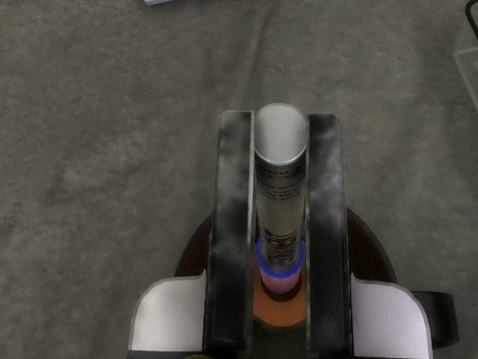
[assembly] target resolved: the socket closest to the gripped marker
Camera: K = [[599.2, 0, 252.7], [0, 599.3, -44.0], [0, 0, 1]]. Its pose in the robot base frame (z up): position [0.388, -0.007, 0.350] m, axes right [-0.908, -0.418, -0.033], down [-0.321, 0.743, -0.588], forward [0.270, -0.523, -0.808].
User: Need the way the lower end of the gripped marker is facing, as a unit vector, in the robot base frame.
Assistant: [0.00, 0.00, -1.00]

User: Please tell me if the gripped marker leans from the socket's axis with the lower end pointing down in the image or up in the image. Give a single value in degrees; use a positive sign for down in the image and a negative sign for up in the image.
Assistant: 0.0

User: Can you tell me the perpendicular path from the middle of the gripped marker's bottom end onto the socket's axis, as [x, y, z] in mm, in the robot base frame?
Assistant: [-1.3, 1.6, 0.0]

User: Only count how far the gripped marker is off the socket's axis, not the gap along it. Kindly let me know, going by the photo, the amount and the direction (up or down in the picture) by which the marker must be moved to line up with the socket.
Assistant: Down, 2.0 mm

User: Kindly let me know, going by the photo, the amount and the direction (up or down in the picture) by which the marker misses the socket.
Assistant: Up, 2.0 mm

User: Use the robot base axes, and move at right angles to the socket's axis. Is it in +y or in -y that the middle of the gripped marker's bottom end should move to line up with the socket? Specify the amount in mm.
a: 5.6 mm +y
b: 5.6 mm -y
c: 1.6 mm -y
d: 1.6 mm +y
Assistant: d

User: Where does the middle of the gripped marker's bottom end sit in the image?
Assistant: [280, 271]

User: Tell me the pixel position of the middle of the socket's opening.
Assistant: [281, 278]

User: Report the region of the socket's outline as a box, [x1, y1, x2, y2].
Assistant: [260, 254, 302, 302]

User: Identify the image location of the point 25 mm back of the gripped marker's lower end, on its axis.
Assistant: [280, 261]

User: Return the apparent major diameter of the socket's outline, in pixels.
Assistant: 47

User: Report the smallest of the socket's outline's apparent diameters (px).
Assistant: 42

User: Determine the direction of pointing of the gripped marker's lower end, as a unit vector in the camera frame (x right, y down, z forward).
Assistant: [0.04, 0.59, 0.81]

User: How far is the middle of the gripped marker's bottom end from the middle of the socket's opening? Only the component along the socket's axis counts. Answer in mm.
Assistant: Can't tell exactly when looking along the axis: probably 0 to 12 mm. A side view would settle it.

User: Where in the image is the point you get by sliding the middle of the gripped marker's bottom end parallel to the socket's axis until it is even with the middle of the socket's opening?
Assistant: [280, 272]

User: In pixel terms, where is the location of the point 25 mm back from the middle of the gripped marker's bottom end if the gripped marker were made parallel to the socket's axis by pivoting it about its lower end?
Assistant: [280, 261]

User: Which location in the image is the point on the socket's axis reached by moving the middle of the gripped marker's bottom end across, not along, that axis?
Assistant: [281, 277]

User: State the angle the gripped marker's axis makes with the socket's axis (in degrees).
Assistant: 0.2
